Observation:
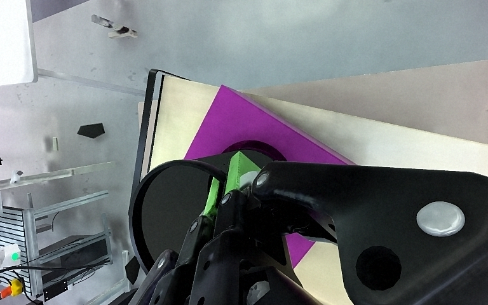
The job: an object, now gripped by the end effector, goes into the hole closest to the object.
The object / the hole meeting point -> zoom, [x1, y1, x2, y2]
[170, 100, 350, 280]
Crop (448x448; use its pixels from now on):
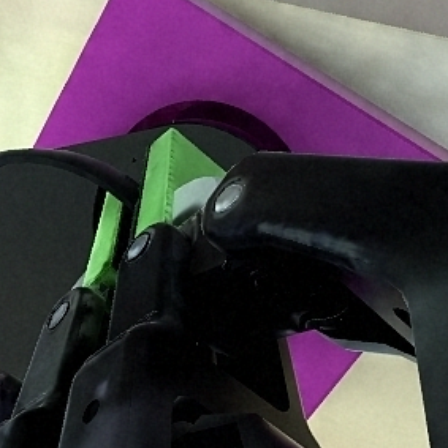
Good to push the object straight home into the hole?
No. Move the object 0.6 cm toward the top of the picture. Then guide it straight in.
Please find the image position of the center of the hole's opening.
[200, 210]
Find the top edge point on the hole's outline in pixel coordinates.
[200, 100]
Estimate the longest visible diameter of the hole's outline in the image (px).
223 px
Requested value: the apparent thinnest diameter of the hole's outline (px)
202 px
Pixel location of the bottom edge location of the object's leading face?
[198, 333]
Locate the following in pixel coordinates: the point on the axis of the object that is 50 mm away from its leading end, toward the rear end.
[136, 268]
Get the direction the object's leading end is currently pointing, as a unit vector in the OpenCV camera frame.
[0.38, -0.08, 0.92]
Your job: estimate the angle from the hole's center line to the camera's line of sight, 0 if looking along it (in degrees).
24.5°
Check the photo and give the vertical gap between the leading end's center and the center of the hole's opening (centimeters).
0.1 cm
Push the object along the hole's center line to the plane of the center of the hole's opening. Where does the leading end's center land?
[199, 226]
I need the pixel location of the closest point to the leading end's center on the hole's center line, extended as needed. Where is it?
[199, 211]
